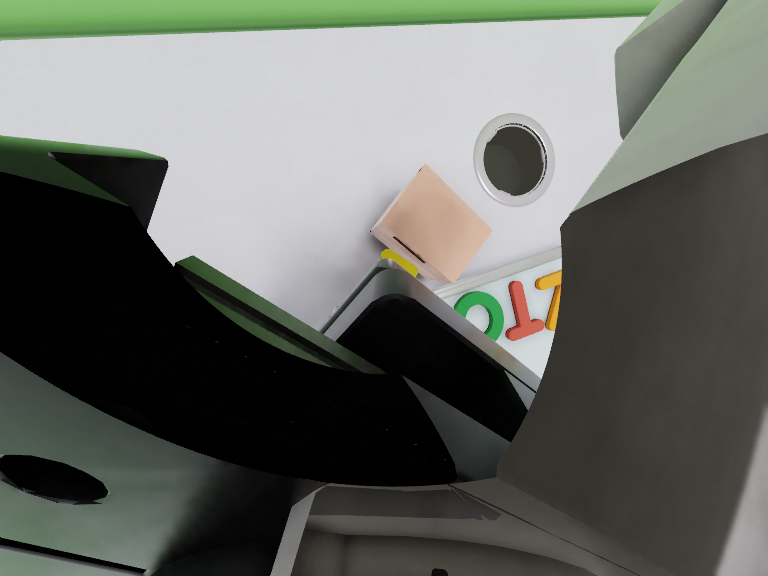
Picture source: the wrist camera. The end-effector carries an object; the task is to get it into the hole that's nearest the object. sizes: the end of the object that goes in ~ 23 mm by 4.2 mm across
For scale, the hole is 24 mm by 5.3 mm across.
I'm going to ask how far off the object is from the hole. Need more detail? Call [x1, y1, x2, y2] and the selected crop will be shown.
[370, 200, 470, 300]
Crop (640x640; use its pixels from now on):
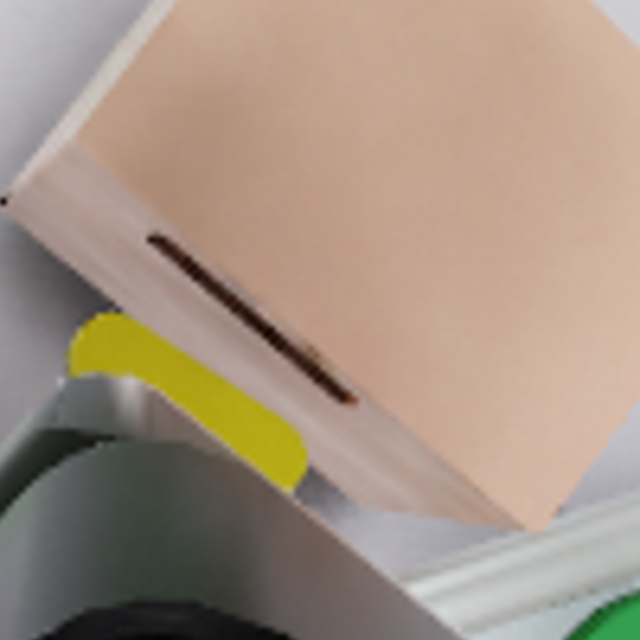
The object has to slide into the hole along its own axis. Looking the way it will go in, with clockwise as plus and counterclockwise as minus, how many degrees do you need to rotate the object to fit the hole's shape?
+7°
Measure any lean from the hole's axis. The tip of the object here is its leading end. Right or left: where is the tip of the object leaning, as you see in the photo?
left
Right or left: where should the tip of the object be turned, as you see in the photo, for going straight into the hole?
right
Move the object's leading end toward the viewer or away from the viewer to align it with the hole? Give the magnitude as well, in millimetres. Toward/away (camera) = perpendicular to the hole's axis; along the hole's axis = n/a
Away, 2 mm
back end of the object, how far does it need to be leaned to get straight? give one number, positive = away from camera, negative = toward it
+11°
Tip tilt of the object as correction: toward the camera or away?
As correction, the tip should be tilted 11° toward the camera.
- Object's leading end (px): [211, 374]
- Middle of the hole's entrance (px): [255, 322]
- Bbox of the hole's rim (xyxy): [143, 230, 365, 406]
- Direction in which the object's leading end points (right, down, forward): [0.52, -0.82, 0.23]
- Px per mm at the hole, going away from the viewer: 2.9
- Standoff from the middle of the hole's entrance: 6 mm
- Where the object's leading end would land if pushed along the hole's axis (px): [255, 315]
